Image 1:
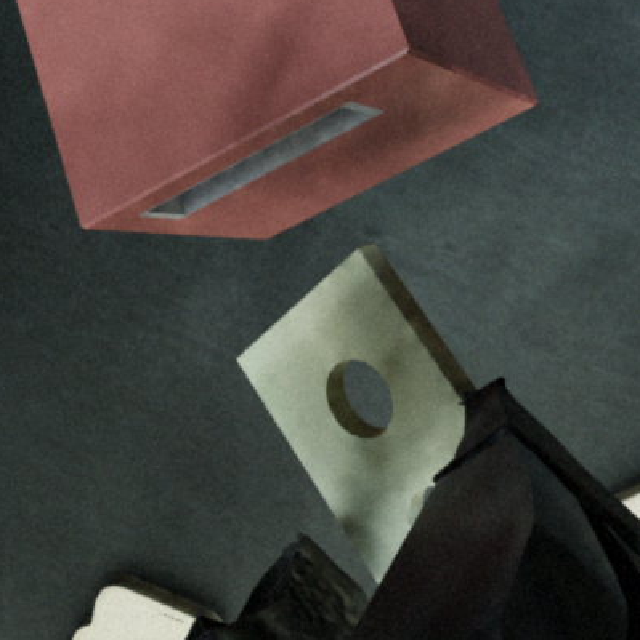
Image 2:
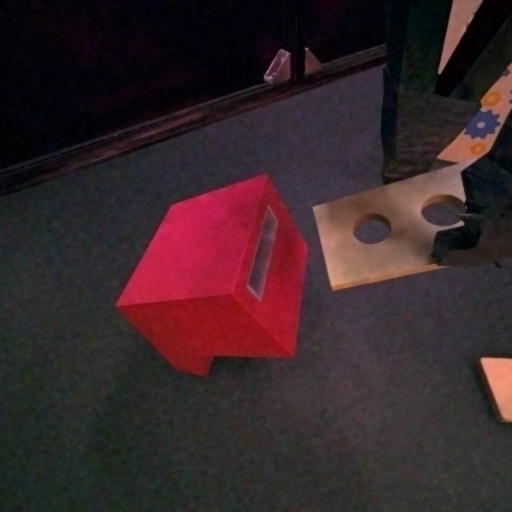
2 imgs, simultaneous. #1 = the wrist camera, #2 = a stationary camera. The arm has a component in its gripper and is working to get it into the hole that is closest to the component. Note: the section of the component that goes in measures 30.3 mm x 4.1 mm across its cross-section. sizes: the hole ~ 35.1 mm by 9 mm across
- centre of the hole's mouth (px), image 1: (258, 164)
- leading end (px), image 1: (302, 302)
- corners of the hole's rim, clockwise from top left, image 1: (146, 211), (342, 106), (374, 115), (185, 215)
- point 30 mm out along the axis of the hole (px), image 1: (324, 363)
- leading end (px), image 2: (321, 246)
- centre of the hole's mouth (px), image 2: (264, 249)
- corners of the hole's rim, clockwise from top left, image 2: (267, 207), (277, 223), (261, 298), (248, 283)
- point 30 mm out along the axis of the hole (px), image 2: (349, 234)
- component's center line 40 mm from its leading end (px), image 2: (459, 211)
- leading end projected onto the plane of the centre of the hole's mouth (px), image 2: (266, 255)
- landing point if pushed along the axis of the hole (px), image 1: (258, 169)

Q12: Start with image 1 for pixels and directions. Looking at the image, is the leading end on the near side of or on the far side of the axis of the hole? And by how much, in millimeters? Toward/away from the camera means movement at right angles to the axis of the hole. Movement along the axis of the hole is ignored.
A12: far side, 2.3 mm

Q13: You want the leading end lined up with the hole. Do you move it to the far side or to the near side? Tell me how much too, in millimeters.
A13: near side, 2.3 mm

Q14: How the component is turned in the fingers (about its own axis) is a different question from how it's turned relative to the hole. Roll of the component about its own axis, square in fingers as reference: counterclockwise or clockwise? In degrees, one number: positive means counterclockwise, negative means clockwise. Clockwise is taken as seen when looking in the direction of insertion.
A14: 13

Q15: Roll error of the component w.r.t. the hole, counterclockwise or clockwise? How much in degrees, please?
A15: counterclockwise, 14 degrees

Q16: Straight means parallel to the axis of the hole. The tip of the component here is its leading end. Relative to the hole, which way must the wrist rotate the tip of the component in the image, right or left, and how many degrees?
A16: Right, 14 degrees

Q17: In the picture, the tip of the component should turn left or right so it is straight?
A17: right

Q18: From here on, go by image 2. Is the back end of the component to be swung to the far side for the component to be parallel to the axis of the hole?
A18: no

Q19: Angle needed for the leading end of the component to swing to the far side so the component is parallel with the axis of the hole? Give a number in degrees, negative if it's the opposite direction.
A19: 14
